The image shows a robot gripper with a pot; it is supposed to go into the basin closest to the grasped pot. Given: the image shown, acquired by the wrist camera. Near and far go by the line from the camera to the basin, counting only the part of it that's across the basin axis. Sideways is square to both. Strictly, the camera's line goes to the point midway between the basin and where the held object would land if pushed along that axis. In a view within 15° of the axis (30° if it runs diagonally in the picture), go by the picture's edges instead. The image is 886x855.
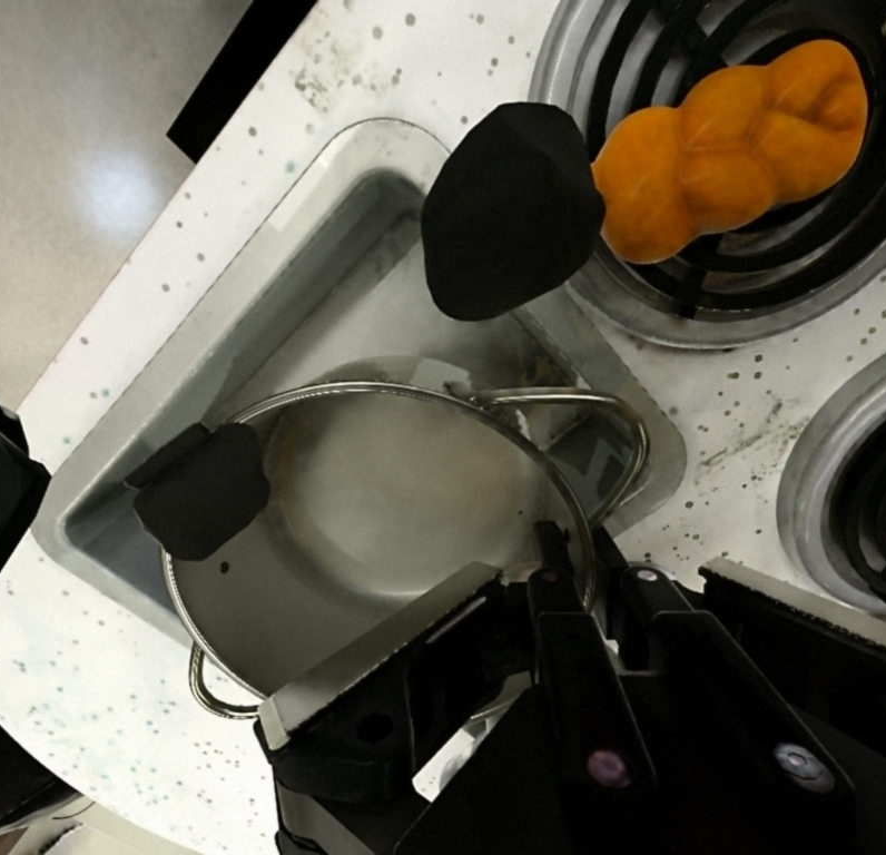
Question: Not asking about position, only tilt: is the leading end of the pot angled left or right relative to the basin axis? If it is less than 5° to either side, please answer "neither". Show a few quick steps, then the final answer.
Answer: Leading end at (408, 487)
50 mm back along its center line: (387, 565)
If it were straight, that would be at (385, 567)
The difference has a component of 0.7 px right
At about 3.1 px/mm, that's 0.7 / 3.1 = 0.2 mm
Its rear end leans asin(0.2 / 50) = 0° that way
Answer: neither

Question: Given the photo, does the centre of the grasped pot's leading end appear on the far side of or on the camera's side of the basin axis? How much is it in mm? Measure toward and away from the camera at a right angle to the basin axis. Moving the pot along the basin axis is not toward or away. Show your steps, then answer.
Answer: Leading end at (408, 487), basin at (343, 505)
Gap along the axis ≈ 2.9 mm
Pushed straight in, it lands at (409, 483)
Its miss has a component of 42.6 px towards the camera
Scale that way ≈ 1.96 px/mm
Offset = 42.6 / 1.96 = 21.7 mm
Answer: 21.7 mm to the camera's side

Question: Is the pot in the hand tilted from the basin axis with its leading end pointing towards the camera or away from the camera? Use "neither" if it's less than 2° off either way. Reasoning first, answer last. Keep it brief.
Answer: If it were straight, the pot would be seen about 32° from end-on
It's seen about 31° from end-on
Its rear end leans 32 - 31 = 1° towards the camera, so its leading end points away from the camera
Answer: neither
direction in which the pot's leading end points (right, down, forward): [0.01, -0.38, 0.92]
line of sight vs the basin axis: 37°
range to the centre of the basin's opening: 21.7 cm
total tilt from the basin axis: 1°
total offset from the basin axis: 31.6 mm
